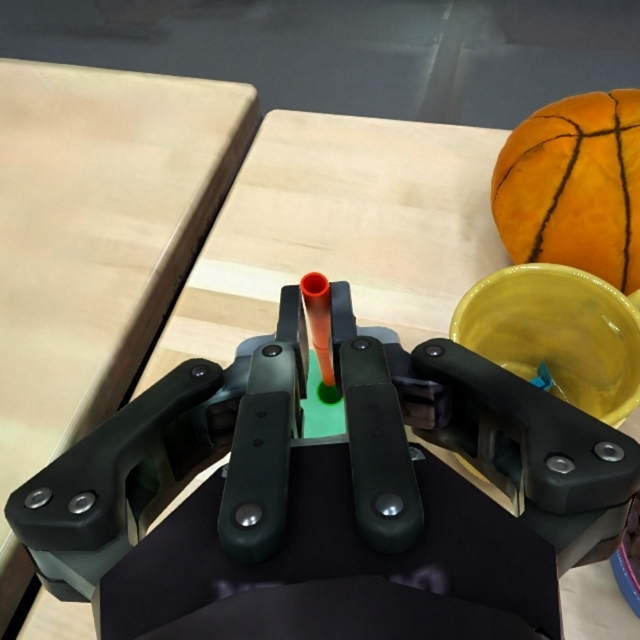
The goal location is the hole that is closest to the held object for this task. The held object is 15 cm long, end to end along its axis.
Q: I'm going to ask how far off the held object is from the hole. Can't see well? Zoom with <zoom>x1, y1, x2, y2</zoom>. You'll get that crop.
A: <zoom>270, 310, 380, 420</zoom>
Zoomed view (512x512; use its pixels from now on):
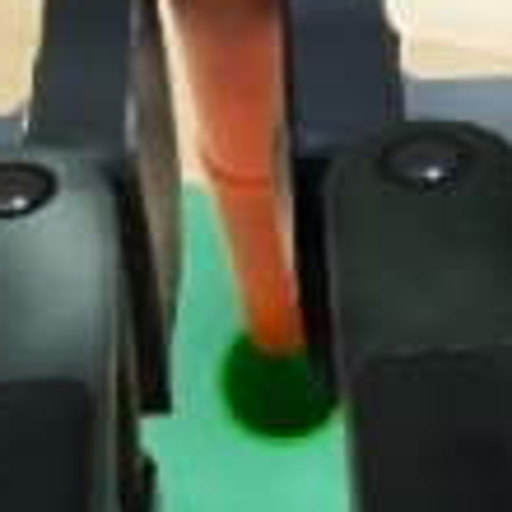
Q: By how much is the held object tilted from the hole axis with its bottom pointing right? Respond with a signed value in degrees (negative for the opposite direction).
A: -1
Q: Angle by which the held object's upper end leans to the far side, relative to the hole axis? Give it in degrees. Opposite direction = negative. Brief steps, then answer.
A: If it were straight, the held object would be seen about 27° from end-on
It's seen about 11° from end-on
Its upper end leans 27 - 11 = 16° to the near side, so its bottom points to the far side
Answer: -16
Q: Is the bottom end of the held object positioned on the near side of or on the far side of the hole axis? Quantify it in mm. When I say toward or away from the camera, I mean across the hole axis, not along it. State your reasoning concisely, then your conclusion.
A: Bottom at (280, 312), hole at (285, 377)
Gap along the axis ≈ 2.4 mm
Pushed straight in, it lands at (282, 321)
Its miss has a component of 55.2 px to the far side
Scale that way ≈ 7.5 px/mm
Offset = 55.2 / 7.5 = 7.4 mm
Answer: far side, 7.4 mm
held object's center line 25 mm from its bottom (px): (273, 269)
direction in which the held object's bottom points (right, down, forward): [0.05, 0.29, 0.96]
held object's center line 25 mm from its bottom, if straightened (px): (258, 215)
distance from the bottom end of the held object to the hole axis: 7.4 mm
